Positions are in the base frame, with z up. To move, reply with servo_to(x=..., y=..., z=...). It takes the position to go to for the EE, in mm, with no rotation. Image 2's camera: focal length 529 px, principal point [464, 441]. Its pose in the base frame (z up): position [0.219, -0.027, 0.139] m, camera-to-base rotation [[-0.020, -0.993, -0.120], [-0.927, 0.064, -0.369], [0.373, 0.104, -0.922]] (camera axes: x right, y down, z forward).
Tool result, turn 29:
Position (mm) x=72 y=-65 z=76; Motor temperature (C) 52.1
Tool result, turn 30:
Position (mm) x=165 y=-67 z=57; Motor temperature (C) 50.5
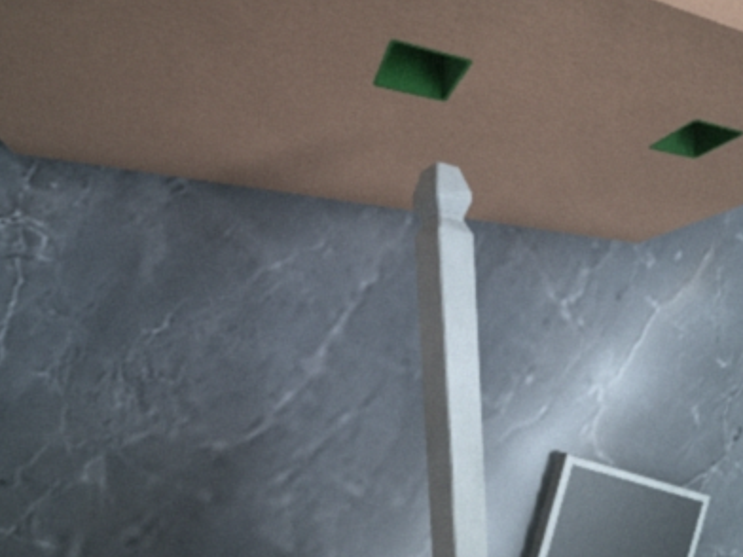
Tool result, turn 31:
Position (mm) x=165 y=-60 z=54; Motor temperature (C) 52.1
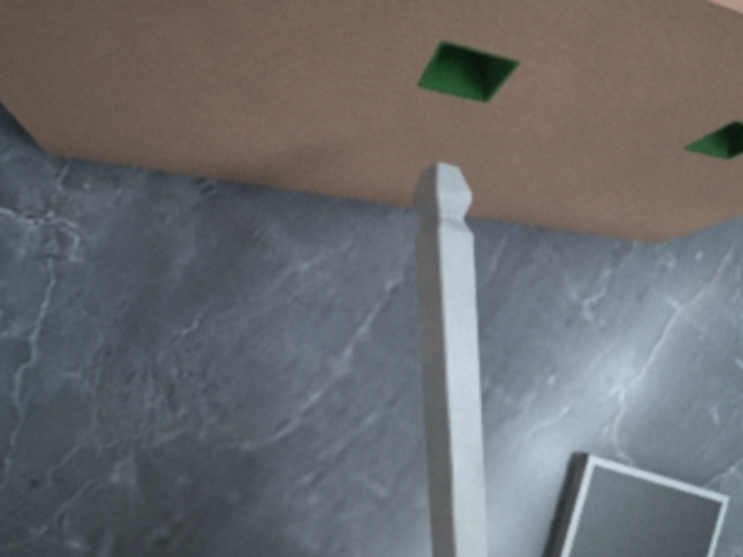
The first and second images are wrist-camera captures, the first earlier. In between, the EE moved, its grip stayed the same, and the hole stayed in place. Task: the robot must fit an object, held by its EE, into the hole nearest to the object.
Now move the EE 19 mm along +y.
servo_to(x=165, y=-41, z=54)
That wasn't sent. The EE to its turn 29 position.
servo_to(x=72, y=-65, z=76)
